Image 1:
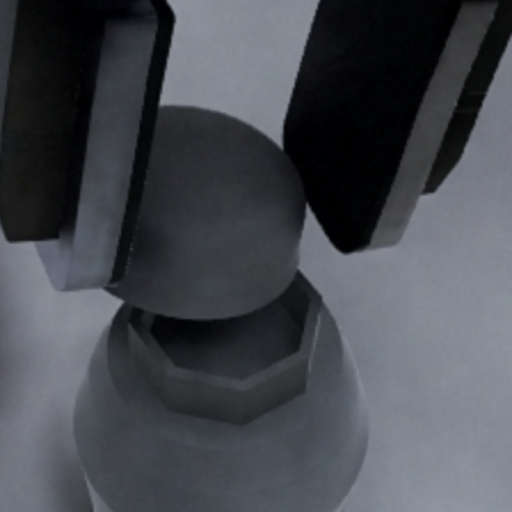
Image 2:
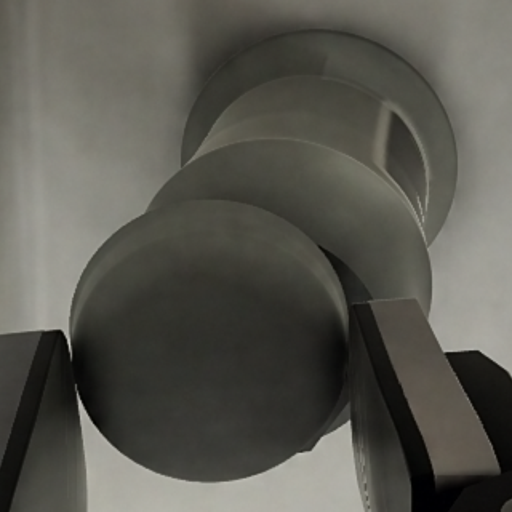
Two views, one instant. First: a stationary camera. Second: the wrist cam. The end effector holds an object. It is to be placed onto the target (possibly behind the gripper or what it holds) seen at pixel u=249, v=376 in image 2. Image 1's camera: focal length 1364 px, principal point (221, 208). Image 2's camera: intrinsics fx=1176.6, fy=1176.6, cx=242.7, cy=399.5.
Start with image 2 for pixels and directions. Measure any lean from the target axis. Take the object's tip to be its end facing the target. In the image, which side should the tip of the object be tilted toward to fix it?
Right

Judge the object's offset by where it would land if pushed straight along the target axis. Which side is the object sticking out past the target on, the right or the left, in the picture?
left

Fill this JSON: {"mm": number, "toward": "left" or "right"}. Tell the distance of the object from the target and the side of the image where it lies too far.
{"mm": 5.8, "toward": "left"}

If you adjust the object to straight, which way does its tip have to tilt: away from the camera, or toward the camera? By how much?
Toward the camera, 7.3 degrees

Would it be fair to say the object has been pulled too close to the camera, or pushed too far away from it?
pulled

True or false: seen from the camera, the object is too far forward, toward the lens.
True

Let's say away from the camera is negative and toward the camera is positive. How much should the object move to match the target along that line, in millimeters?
-7.2 mm
